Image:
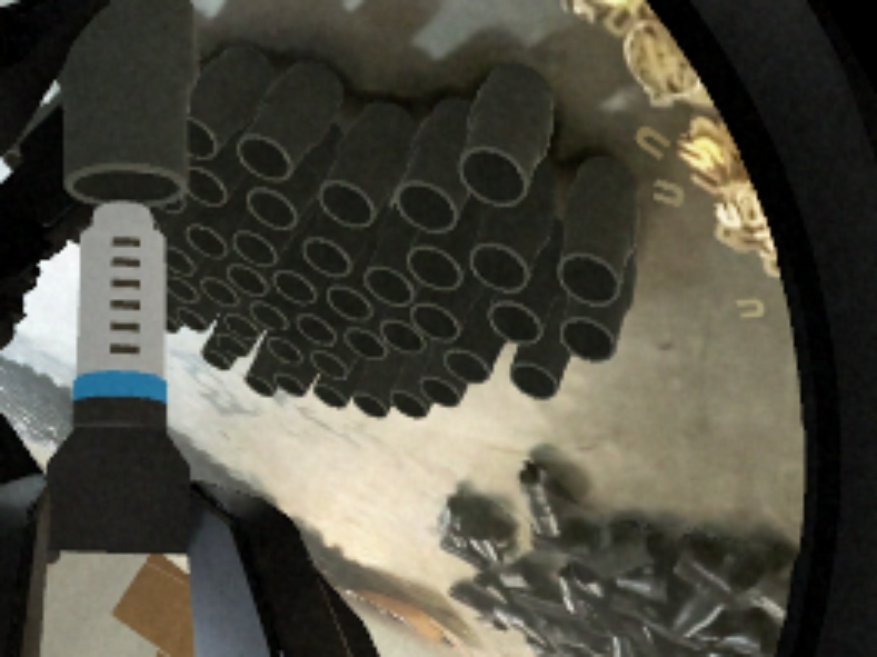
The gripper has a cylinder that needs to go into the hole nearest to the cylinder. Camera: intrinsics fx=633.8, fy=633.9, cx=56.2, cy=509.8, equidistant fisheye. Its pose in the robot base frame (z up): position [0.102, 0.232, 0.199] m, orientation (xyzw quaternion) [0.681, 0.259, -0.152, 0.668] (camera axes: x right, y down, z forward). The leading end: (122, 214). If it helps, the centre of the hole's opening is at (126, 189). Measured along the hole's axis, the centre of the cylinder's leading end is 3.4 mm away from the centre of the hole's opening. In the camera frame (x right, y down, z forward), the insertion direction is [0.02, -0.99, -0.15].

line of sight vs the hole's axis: 69 degrees
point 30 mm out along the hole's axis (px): (124, 361)
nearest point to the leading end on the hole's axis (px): (126, 208)
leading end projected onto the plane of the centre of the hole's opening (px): (122, 196)
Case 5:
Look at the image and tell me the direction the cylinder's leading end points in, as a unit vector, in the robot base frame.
[-0.53, -0.02, -0.85]
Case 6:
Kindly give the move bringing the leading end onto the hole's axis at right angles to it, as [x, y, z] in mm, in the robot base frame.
[0.0, 3.5, 0.5]
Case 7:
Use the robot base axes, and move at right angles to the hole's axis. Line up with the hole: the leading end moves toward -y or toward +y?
+y
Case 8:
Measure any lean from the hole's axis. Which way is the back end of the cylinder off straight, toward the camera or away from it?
Toward the camera, by 8°.
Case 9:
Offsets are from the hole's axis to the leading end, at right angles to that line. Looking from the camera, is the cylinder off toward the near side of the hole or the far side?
Far side
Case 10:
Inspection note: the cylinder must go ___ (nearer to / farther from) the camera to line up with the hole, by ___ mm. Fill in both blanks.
Nearer to, 3.5 mm
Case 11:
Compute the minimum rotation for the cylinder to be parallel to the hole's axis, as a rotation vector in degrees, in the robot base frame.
[7, 2, -4]
